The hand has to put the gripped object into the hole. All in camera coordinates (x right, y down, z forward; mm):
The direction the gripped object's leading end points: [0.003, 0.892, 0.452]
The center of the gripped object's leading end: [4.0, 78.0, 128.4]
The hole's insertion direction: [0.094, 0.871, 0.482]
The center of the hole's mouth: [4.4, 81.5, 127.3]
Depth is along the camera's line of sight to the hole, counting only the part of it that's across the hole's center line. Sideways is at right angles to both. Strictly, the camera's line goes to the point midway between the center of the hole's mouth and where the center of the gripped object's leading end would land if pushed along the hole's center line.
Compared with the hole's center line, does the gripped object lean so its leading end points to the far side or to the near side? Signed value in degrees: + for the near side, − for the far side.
2

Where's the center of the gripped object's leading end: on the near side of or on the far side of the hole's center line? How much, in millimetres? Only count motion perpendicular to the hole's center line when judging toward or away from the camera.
Far side, 3 mm

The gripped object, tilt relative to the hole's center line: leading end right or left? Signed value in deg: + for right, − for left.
-5
